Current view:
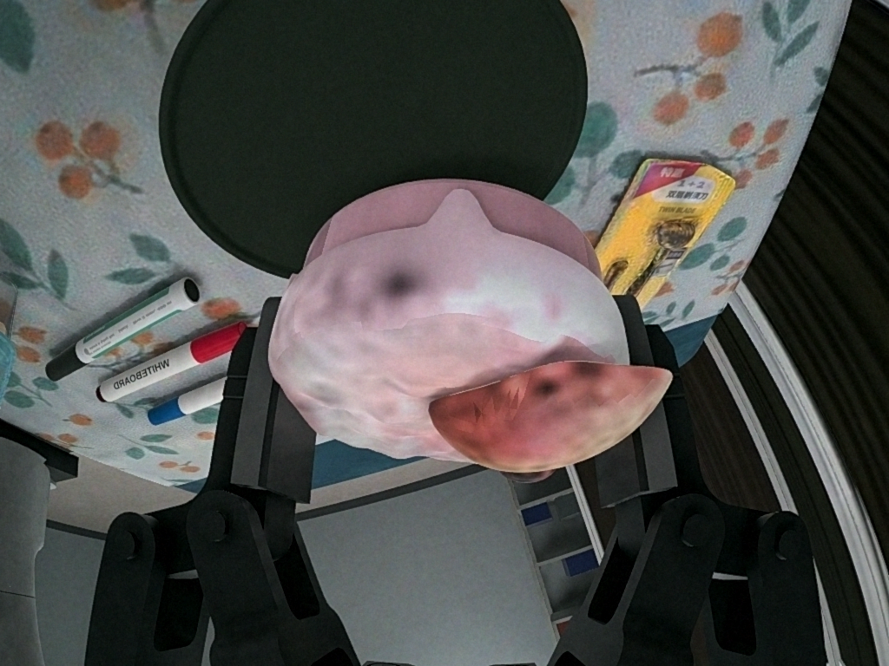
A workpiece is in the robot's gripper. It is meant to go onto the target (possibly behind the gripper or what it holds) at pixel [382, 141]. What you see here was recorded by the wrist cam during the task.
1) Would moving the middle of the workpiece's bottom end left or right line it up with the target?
left

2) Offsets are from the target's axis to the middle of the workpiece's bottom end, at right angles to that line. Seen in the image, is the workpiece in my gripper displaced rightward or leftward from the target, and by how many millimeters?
Rightward, 4.5 mm

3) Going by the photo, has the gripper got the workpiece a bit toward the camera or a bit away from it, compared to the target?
A bit away from the camera, 28.5 mm.

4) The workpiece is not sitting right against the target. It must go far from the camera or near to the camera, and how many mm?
Near to the camera, by 28.5 mm.

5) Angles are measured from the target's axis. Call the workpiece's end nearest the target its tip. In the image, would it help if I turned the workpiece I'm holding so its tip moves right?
No
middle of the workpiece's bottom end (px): (452, 287)
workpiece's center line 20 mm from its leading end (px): (448, 372)
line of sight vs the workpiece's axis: 53°
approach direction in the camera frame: [-0.24, -0.82, 0.51]
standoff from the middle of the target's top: 17.4 mm
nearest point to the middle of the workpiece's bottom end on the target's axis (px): (398, 197)
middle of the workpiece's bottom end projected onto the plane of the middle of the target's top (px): (433, 231)
